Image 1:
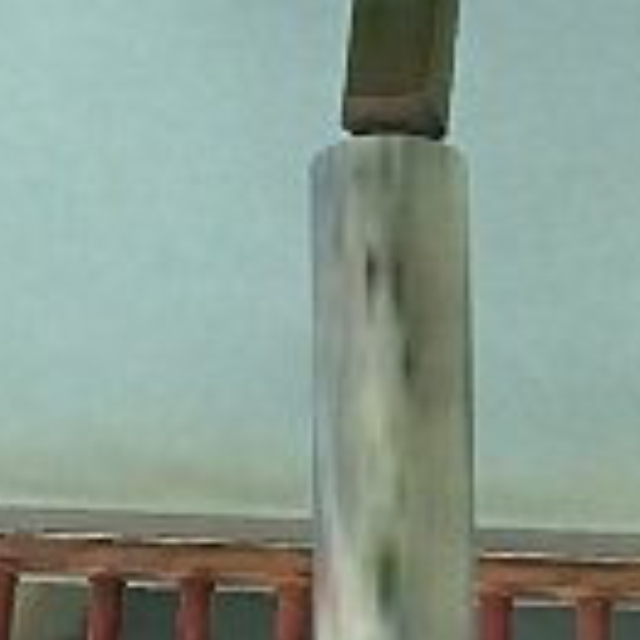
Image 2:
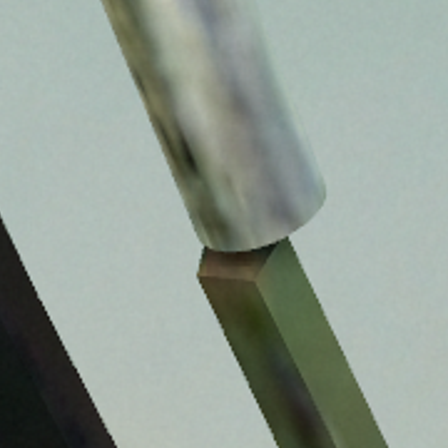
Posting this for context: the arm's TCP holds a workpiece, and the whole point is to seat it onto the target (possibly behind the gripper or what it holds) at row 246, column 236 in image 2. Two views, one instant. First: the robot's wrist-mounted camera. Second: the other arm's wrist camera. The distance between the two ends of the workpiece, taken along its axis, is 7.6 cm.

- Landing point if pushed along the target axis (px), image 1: [390, 156]
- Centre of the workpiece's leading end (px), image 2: [261, 210]
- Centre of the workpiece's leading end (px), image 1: [389, 169]
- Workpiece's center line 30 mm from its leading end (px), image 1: [394, 549]

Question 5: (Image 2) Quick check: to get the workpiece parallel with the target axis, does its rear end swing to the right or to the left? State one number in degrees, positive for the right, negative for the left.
-3

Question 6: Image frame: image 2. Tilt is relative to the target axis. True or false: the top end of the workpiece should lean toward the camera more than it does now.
True

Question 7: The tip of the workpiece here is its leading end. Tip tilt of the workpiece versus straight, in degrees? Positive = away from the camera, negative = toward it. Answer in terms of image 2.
-7°
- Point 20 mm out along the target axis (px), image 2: [156, 80]
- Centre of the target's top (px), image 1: [394, 129]

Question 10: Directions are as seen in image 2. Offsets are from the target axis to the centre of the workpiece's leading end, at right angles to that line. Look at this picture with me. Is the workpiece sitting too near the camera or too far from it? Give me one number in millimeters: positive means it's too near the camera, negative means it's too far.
-1.7 mm

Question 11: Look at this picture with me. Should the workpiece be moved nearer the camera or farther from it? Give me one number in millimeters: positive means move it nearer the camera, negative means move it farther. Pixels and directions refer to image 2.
+1.7 mm
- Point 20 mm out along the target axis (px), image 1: [378, 378]
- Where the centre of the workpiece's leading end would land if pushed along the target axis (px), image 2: [265, 219]
